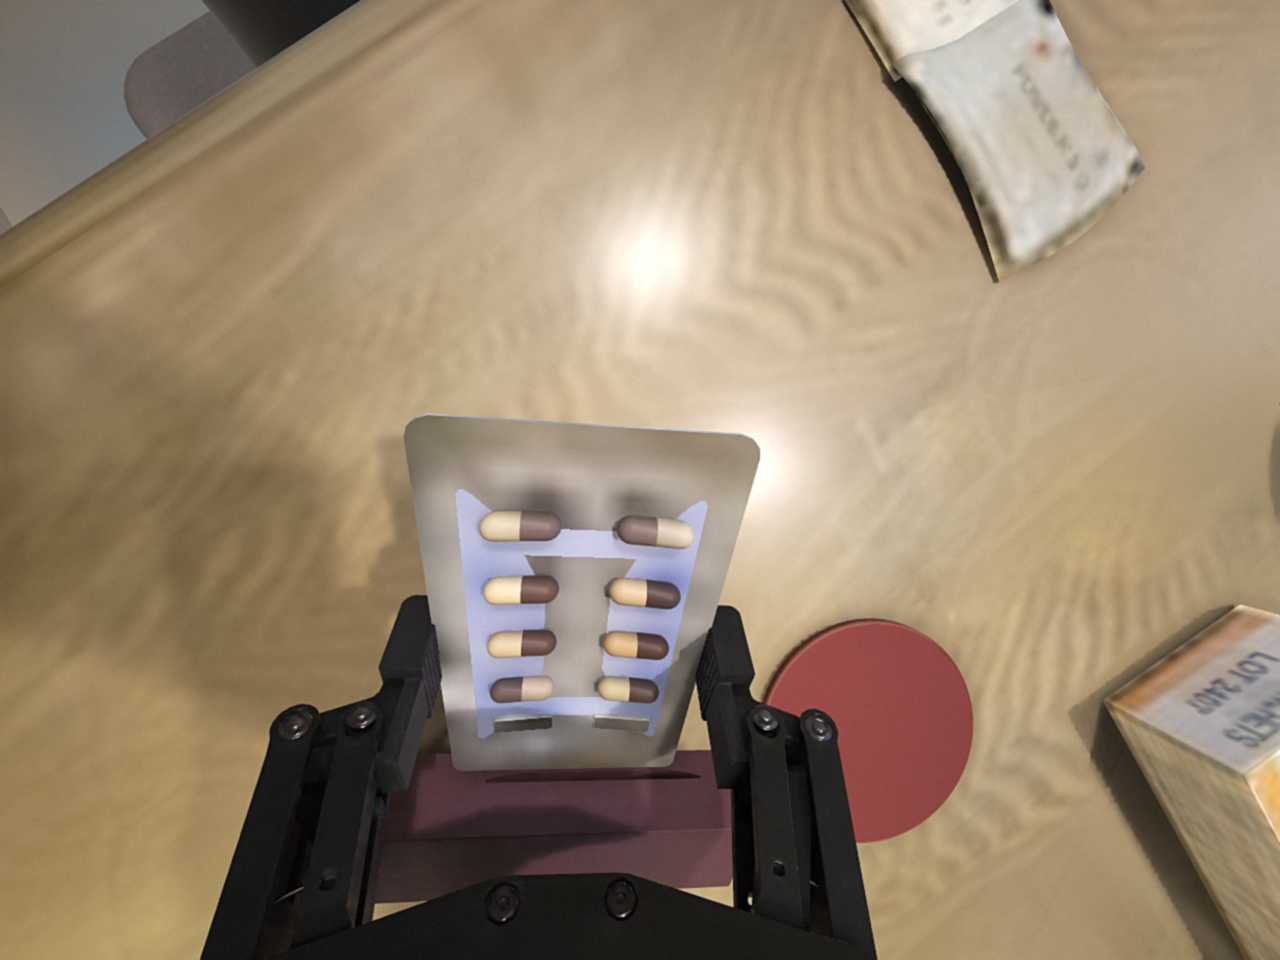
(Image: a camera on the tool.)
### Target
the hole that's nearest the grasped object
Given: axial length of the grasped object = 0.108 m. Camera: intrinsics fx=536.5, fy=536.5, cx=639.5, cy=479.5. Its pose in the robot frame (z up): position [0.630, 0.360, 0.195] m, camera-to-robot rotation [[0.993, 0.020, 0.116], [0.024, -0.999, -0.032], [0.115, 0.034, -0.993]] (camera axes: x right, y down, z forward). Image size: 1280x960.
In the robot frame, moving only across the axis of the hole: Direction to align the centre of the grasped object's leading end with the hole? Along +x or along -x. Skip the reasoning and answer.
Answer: +x
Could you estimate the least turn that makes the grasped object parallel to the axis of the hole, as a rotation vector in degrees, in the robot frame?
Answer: [-3, 0, 0]
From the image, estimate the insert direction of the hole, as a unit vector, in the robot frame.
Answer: [-0.04, -0.87, -0.50]
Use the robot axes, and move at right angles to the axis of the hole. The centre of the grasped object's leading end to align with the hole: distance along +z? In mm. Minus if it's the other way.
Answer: 0.2
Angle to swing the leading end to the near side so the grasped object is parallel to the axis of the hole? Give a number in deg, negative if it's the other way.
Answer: 3
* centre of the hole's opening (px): (595, 775)
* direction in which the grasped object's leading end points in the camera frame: [-0.12, 0.82, 0.56]
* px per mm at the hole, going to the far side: 3.5
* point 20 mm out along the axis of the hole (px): (601, 732)
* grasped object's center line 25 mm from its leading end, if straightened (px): (569, 712)
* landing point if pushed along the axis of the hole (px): (565, 775)
